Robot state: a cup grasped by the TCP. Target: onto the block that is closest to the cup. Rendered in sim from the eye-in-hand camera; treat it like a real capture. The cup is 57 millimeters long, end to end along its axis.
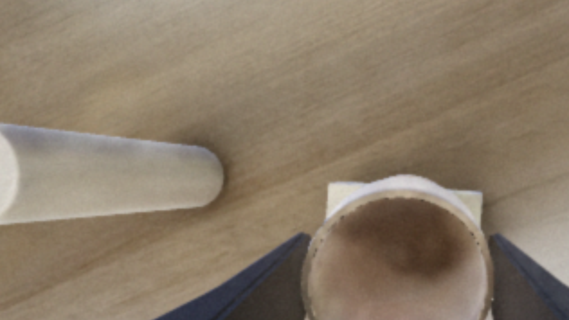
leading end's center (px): [405, 229]
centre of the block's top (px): [400, 225]
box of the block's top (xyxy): [322, 182, 482, 270]
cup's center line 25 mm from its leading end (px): [403, 247]
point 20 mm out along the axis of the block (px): [388, 232]
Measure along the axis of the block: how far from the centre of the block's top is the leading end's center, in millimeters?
Can't tell exactly from nearly end-on: roughly 0 to 9 mm. A look from the side would settle it.
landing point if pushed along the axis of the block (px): [408, 227]
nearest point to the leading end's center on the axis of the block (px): [397, 227]
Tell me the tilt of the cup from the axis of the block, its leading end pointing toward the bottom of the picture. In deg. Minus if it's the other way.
-6
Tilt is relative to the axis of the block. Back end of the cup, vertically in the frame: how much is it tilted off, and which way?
6°, down
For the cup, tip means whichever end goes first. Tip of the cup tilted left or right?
Left
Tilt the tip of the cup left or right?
Right
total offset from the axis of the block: 3 mm
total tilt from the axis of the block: 12 degrees
